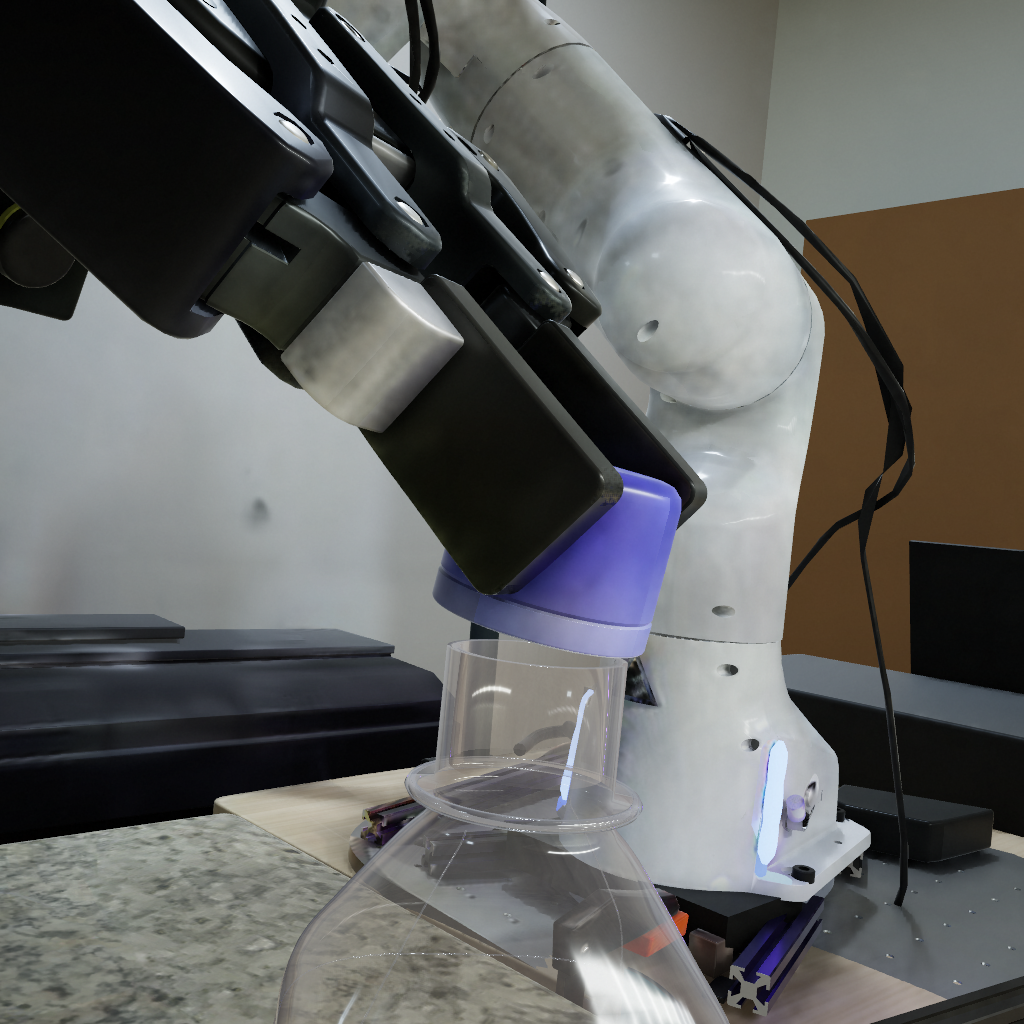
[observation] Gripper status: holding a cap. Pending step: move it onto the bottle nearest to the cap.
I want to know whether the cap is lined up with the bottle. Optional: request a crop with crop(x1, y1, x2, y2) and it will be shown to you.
crop(330, 450, 690, 810)
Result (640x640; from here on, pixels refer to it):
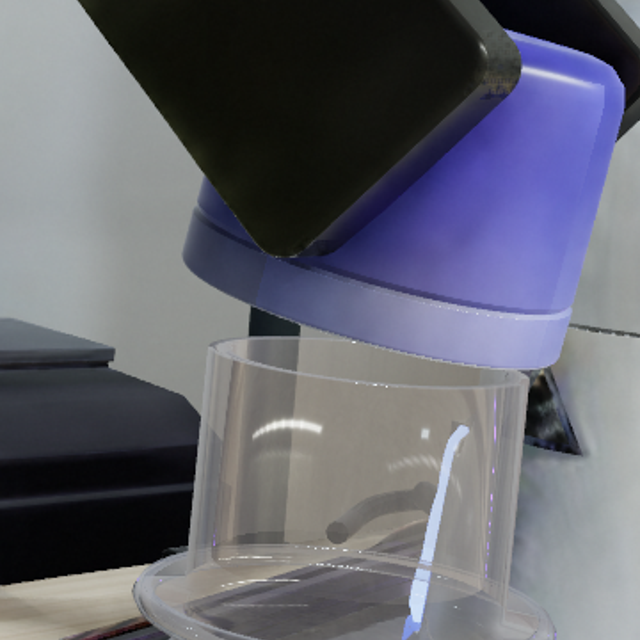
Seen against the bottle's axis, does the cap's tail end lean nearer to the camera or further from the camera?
nearer
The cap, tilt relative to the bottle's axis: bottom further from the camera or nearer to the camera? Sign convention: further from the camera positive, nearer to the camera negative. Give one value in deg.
+5
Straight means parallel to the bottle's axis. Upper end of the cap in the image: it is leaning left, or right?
right
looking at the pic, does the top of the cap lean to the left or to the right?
right
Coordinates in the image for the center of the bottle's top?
(368, 361)
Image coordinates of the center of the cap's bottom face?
(369, 305)
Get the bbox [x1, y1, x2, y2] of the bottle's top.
[208, 336, 530, 390]
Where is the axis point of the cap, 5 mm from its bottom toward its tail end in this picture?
(385, 245)
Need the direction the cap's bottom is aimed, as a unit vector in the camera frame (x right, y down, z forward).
[-0.26, 0.96, 0.09]
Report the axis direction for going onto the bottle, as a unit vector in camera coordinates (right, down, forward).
[-0.10, 1.00, 0.00]
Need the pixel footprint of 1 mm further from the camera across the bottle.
1.7
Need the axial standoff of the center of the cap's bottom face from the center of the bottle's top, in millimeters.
4 mm
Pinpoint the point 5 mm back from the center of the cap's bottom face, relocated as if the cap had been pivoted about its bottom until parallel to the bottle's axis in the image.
(375, 242)
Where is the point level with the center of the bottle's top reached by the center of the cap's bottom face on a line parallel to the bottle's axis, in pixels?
(363, 359)
